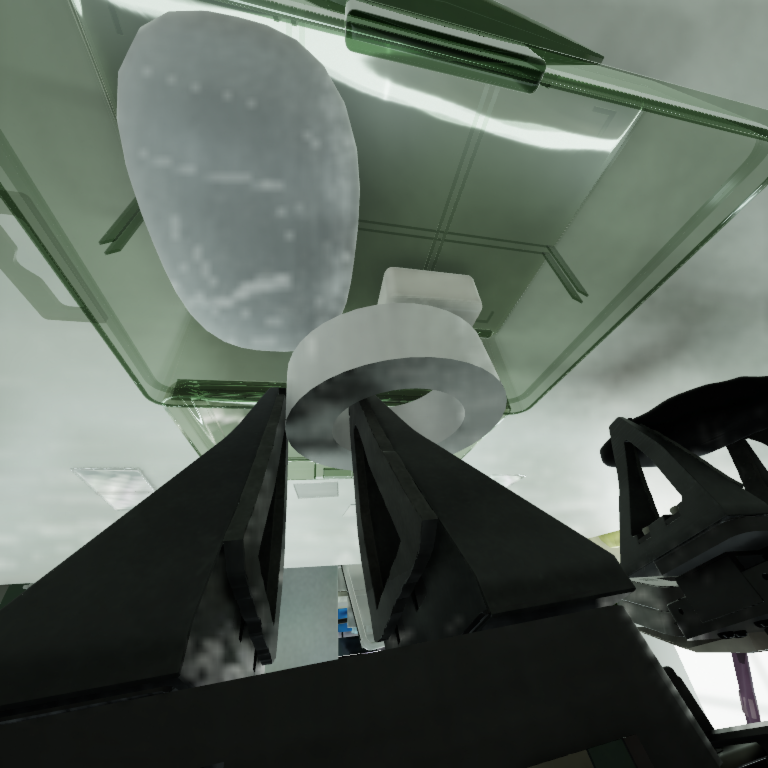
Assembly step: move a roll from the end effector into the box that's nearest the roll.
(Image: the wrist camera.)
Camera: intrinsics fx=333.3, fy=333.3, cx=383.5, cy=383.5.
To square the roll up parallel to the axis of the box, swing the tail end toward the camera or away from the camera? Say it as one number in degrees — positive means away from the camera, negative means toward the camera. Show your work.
If it were straight, the roll would be seen about 54° from end-on
It's seen about 51° from end-on
Its tail end leans 54 - 51 = 3° toward the camera, so its leading end points away from the camera
Answer: 3
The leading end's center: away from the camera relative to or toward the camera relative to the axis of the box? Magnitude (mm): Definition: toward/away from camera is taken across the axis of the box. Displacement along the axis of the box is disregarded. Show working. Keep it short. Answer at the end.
Leading end at (388, 375), box at (383, 314)
Gap along the axis ≈ 5.2 mm
Pushed straight in, it lands at (387, 364)
Its miss has a component of 49.7 px away from the camera
Scale that way ≈ 2.04 px/mm
Offset = 49.7 / 2.04 = 24.4 mm
Answer: away, 24.4 mm
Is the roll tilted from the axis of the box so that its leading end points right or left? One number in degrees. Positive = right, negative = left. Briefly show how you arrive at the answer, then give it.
Leading end at (388, 375)
10 mm back along its center line: (393, 398)
If it were straight, that would be at (391, 400)
The difference has a component of 2.3 px right
At about 3.02 px/mm, that's 2.3 / 3.02 = 0.8 mm
Its tail end leans asin(0.8 / 10) = 5° that way, so its leading end points left
Answer: -5
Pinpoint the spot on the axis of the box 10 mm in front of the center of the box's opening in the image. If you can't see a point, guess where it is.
(385, 339)
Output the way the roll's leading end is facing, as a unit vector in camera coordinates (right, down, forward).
[-0.15, -0.77, 0.62]
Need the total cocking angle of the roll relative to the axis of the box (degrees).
6°
